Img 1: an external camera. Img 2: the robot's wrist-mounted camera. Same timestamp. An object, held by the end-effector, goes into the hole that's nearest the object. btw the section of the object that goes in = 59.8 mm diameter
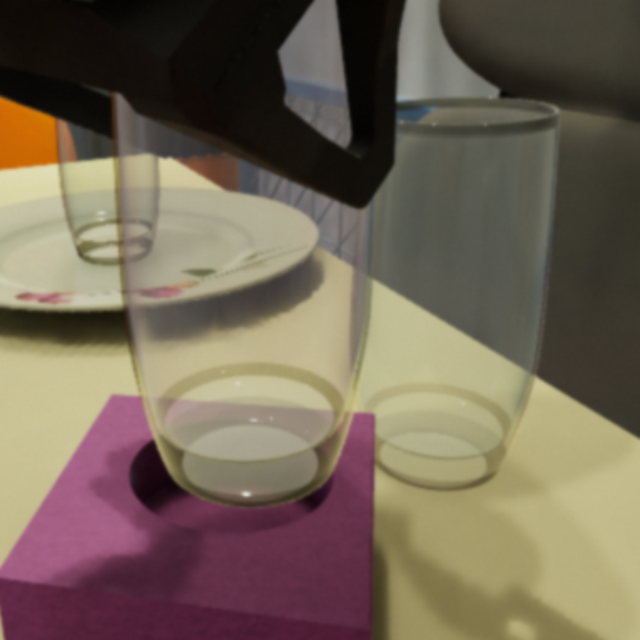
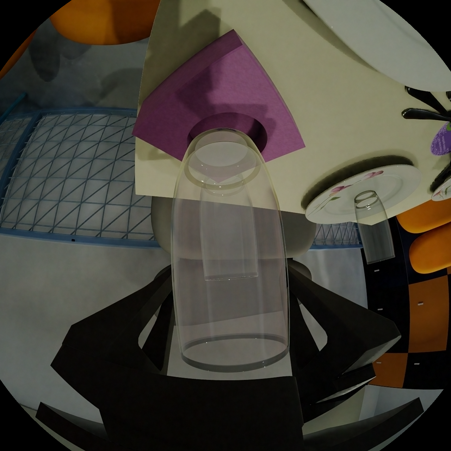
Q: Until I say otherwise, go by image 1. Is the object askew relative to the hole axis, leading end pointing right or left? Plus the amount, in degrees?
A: Right, 1°
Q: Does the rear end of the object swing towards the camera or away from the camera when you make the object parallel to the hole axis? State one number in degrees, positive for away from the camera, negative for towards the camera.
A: 1
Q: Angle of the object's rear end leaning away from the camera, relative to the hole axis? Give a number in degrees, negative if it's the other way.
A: -1
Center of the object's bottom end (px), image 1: (249, 460)
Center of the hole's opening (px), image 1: (230, 469)
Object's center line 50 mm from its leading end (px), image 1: (245, 307)
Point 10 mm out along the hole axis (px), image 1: (229, 440)
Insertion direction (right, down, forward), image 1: [0.06, 0.93, 0.36]
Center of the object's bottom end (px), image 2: (221, 150)
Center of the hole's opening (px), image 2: (227, 143)
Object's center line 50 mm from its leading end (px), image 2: (225, 209)
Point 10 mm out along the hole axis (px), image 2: (228, 153)
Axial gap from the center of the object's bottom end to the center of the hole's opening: 4 mm
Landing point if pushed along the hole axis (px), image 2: (221, 146)
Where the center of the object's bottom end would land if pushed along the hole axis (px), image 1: (249, 471)
